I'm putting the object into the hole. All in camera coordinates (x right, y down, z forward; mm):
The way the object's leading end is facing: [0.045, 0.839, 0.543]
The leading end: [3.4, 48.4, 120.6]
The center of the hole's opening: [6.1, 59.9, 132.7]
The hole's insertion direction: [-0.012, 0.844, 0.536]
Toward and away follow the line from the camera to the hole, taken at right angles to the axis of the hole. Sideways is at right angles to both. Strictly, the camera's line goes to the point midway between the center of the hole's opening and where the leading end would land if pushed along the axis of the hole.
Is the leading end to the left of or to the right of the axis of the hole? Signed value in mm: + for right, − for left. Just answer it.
-3
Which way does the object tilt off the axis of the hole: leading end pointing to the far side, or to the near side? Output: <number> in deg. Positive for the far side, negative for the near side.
+1
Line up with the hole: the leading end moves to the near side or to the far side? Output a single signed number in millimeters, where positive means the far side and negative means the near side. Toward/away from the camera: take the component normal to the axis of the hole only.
+4
